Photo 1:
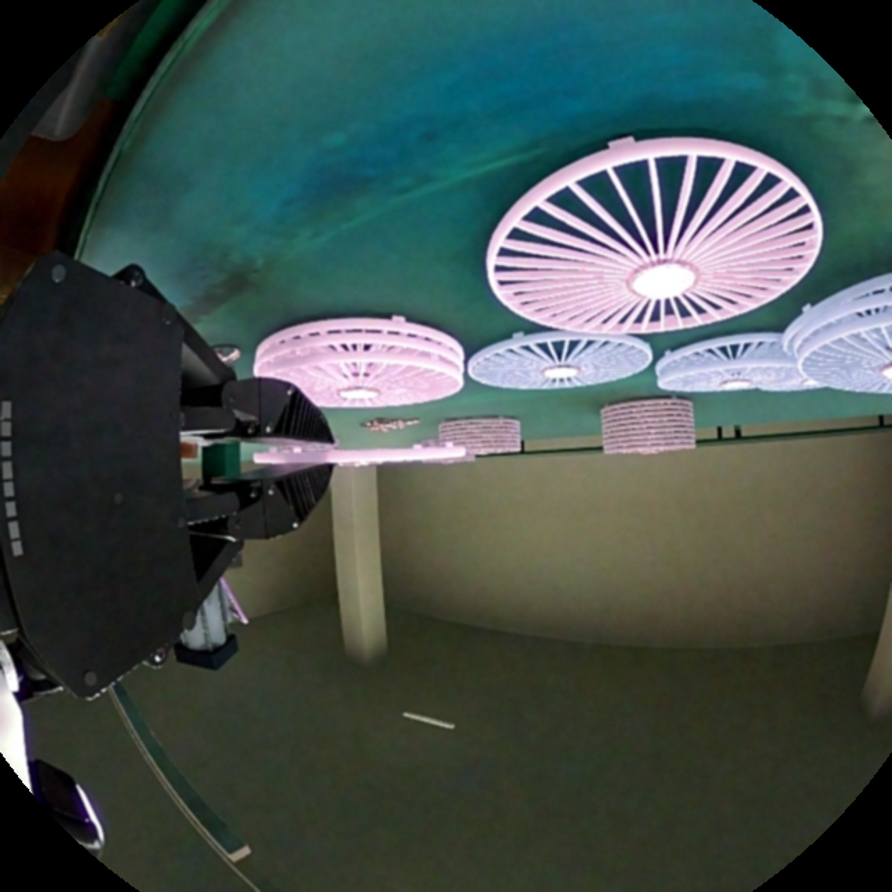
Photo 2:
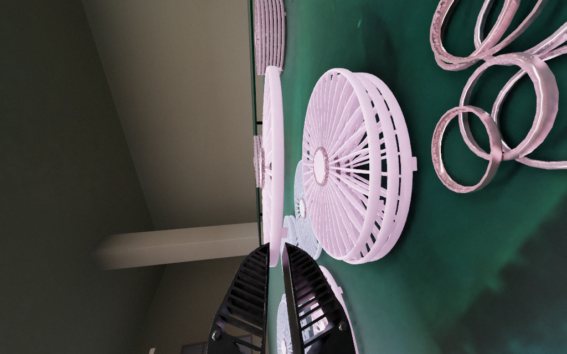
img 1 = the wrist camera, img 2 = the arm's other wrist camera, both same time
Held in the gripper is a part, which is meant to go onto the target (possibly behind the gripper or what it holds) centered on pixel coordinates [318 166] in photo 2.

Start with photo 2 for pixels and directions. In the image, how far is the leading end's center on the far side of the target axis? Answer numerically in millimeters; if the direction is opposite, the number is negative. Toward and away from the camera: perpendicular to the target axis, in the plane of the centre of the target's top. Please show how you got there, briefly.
Photo 2: leading end at (276, 168), target at (318, 166)
Photo 1: leading end at (359, 445), target at (359, 395)
Let g be the gap along the axis, d the offset away from photo 2's camera, and s the offset downward in photo 2
s ≈ -0.4 mm
In photo 2 it looks 32.3 mm out along the axis: 0.95 g + 0.31 d = 32.3
In photo 1 it looks -0.2 mm across the axis (right is positive): 0.95 d + 0.32 s = -0.2
Solving: g = 34.0 mm, d = -0.1 mm
Final answer: -0.1

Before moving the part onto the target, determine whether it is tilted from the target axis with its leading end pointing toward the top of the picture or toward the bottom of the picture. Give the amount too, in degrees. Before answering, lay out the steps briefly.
Leading end at (276, 168)
10 mm back along its center line: (263, 168)
If it were straight, that would be at (263, 168)
The difference has a component of 0.7 px toward the top of the picture
At about 1.3 px/mm, that's 0.7 / 1.3 = 0.5 mm
Its rear end leans asin(0.5 / 10) = 3° that way, so its leading end points toward the bottom of the picture
Final answer: down, 3 deg

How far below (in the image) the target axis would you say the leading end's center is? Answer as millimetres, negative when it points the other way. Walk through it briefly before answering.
Leading end at (276, 168), target at (318, 166)
Gap along the axis ≈ 34.0 mm
Pushed straight on, it lands at (318, 166)
Its miss has a component of 0.5 px toward the top of the picture
Scale that way ≈ 1.25 px/mm
Offset = 0.5 / 1.25 = 0.4 mm
Final answer: -0.4

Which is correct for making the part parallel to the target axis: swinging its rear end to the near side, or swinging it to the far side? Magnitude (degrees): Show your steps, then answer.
If it were straight, the part would be seen about 83° from end-on
It's seen about 85° from end-on
Its rear end leans 85 - 83 = 2° to the far side, so its leading end points to the near side
Final answer: near side, 2 deg
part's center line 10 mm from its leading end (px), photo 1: (359, 460)
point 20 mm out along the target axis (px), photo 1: (359, 424)
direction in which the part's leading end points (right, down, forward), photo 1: [-0.03, -1.00, 0.00]
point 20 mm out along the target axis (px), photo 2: (293, 167)
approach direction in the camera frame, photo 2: [0.99, -0.06, 0.15]
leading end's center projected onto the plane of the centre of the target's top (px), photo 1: (358, 395)
